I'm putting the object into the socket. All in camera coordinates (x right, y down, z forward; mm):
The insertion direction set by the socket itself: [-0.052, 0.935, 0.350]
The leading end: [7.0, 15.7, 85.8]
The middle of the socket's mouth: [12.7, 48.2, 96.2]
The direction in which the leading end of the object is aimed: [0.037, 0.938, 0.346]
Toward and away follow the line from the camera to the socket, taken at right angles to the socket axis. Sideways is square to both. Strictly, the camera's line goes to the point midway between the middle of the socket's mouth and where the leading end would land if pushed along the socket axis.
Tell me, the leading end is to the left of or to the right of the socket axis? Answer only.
Left

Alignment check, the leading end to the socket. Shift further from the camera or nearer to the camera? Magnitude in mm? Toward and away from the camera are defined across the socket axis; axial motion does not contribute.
Nearer, 0.3 mm

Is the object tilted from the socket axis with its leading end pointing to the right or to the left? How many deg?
Right, 5°
